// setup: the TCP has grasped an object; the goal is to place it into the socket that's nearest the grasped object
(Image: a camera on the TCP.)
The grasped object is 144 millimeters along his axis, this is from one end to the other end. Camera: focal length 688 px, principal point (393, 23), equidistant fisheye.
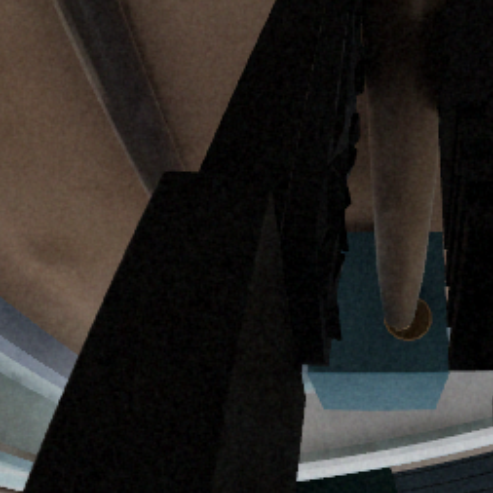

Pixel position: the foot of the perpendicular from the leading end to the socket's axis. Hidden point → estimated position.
(408, 302)

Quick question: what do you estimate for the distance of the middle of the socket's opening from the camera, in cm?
14.0 cm

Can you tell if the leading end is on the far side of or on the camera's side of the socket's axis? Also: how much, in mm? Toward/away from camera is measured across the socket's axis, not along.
3.0 mm to the camera's side

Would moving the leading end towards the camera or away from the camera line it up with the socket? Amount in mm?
3.0 mm away

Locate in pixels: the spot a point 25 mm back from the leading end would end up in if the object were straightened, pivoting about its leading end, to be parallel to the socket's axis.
(402, 267)

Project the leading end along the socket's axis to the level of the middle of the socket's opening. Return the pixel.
(397, 331)

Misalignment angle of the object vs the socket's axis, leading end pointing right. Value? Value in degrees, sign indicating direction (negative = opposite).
1

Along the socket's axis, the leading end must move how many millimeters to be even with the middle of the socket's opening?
9.4 mm

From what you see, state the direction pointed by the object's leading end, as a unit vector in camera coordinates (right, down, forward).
[-0.01, 0.73, 0.68]

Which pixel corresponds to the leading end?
(398, 317)

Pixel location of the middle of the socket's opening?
(407, 317)

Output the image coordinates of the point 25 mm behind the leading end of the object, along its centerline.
(400, 255)

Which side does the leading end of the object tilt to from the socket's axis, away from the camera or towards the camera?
towards

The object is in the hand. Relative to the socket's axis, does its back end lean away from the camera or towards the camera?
away

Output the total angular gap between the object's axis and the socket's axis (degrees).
5
